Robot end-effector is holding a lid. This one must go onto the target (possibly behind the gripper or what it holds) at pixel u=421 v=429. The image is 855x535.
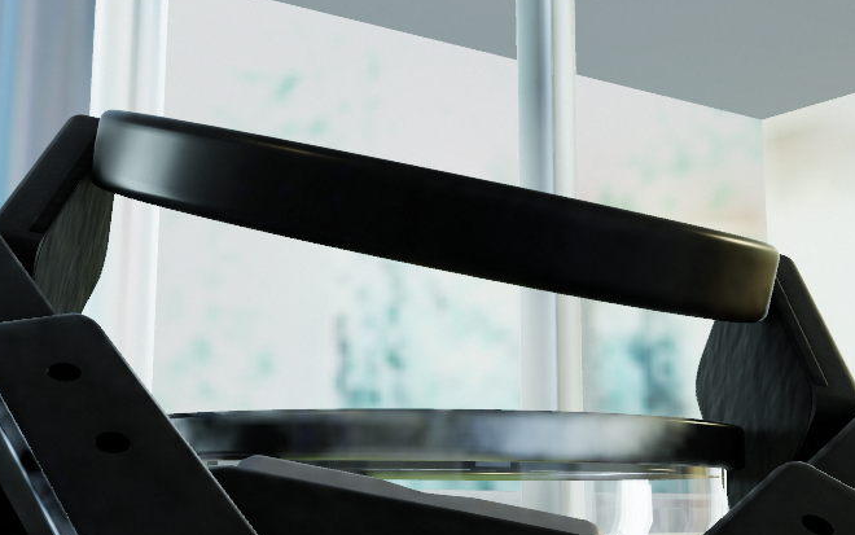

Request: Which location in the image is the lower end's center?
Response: [423, 250]
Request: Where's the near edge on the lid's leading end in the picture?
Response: [403, 263]
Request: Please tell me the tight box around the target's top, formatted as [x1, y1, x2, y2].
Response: [103, 407, 743, 442]
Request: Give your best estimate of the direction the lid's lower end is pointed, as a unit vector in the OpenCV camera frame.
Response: [-0.20, 0.98, 0.04]
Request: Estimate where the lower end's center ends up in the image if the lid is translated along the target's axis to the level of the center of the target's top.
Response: [423, 427]
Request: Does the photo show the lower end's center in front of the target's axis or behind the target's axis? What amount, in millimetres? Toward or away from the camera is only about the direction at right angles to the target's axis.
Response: Unclear from this view: somewhere between 15.0 mm in front and 2.0 mm in front. I'd look again from closer, or from another side.
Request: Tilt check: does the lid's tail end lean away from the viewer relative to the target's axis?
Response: no
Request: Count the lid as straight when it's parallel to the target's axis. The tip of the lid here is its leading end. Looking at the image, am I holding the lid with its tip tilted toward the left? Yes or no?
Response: Yes
